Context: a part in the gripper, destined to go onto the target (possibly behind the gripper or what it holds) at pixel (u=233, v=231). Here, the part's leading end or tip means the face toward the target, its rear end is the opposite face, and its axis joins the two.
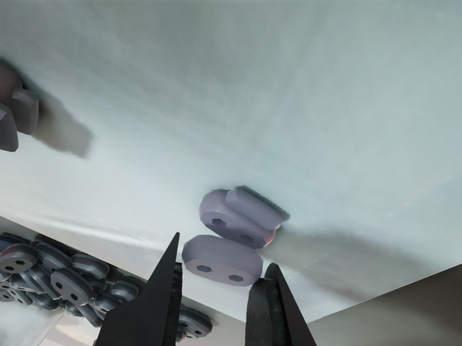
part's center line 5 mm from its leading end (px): [221, 265]
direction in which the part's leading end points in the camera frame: [0.16, -0.79, 0.60]
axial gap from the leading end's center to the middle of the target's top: 2.6 mm
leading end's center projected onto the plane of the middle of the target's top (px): [227, 240]
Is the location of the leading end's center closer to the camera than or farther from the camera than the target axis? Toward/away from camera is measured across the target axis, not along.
farther
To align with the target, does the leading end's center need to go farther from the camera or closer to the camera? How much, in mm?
closer, 6.6 mm
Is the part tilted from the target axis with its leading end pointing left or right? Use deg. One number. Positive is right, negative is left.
-8
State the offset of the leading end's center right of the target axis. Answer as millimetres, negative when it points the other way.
-0.5
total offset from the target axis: 6.6 mm
